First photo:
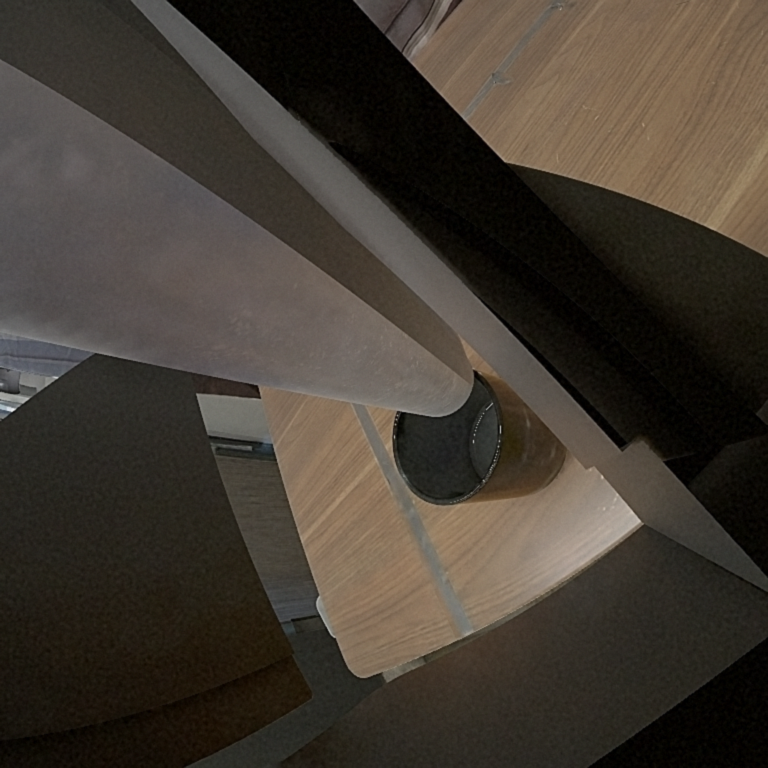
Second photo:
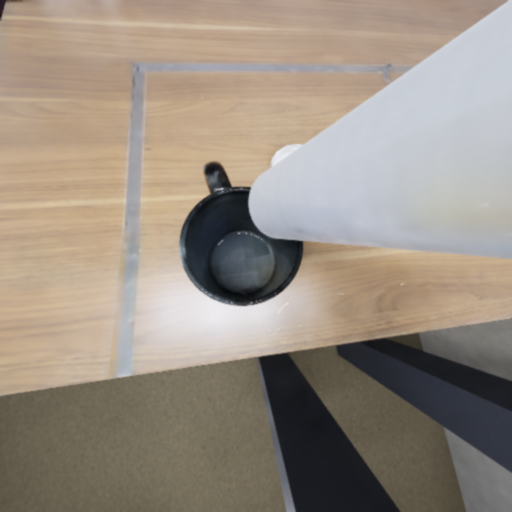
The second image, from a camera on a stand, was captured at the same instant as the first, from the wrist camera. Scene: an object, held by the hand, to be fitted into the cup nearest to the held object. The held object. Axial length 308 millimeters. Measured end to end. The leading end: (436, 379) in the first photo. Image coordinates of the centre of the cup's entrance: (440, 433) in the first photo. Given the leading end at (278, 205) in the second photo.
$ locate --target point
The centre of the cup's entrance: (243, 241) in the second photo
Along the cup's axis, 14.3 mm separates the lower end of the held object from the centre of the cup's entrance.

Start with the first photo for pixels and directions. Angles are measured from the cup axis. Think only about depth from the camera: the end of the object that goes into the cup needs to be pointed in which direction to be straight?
Toward the camera

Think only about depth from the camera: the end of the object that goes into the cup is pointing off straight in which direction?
Away from the camera

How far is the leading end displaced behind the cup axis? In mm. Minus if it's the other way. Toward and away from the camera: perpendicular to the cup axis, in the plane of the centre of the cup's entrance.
-1.0

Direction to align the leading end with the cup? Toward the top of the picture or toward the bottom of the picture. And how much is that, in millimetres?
down, 32.7 mm

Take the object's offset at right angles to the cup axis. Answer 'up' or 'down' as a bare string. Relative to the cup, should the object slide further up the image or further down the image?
down
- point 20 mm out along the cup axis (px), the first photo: (418, 431)
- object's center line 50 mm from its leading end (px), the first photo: (413, 365)
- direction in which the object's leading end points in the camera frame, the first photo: [0.36, 0.13, 0.92]
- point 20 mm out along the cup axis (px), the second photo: (243, 232)
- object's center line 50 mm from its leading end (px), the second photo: (342, 188)
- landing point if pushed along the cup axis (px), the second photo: (274, 214)
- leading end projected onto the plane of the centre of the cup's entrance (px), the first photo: (451, 383)

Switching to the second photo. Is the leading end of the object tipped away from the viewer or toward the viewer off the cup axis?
away

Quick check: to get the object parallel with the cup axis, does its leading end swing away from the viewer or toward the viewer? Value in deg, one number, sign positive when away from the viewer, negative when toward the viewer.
-14.0

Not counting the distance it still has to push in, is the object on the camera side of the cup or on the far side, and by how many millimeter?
On the far side, 27.4 mm.
